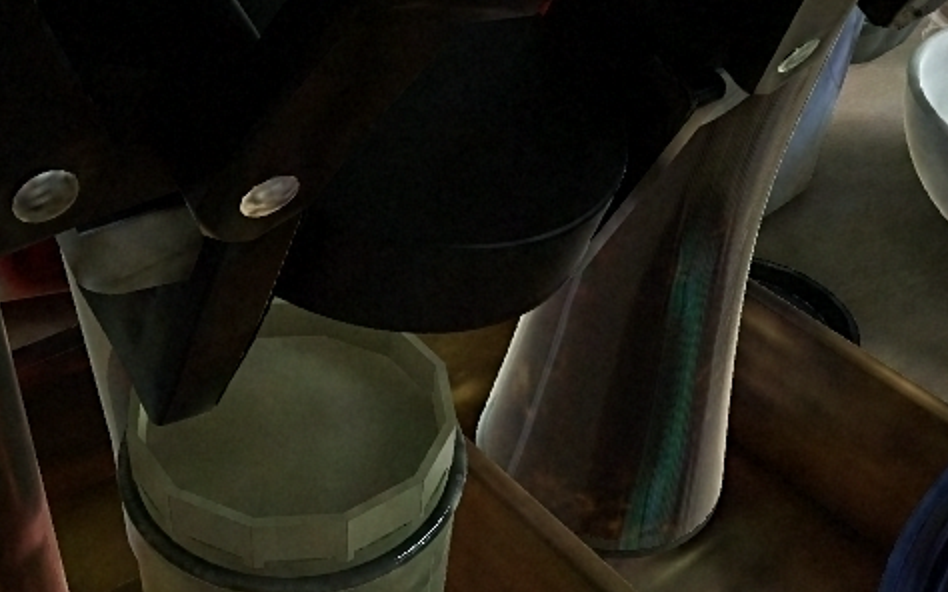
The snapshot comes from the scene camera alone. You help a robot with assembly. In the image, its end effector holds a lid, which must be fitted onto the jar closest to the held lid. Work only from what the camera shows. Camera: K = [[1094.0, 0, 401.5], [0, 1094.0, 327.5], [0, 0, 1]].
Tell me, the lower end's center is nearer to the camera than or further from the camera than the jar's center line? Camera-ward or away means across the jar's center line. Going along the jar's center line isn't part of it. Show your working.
Lower end at x=378, y=161, jar at x=293, y=398
Gap along the axis ≈ 37.9 mm
Pushed straight on, it lands at x=367, y=402
Its miss has a component of 3.8 px nearer to the camera
Scale that way ≈ 5.27 px/mm
Offset = 3.8 / 5.27 = 0.7 mm
So: Nearer
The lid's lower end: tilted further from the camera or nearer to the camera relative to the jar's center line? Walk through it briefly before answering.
If it were straight, the lid would be seen about 58° from end-on
It's seen about 51° from end-on
Its rear end leans 58 - 51 = 7° nearer to the camera, so its lower end points further from the camera
So: Further
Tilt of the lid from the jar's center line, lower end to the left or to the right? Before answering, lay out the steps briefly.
Lower end at x=378, y=161
10 mm back along its center line: x=400, y=89
If it were straight, that would be at x=382, y=80
The difference has a component of 18.5 px to the right
At about 9.51 px/mm, that's 18.5 / 9.51 = 1.9 mm
Its rear end leans asin(1.9 / 10) = 11° that way, so its lower end points to the left
So: Left
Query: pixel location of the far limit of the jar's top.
x=298, y=293
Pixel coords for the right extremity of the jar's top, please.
x=457, y=399
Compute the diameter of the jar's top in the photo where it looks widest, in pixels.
328
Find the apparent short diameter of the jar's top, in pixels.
231
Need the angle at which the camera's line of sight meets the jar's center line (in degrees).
45
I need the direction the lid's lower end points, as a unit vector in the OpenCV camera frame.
[-0.25, 0.64, 0.73]
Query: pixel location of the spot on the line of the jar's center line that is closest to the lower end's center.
x=289, y=155
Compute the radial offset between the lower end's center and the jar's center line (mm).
9.9
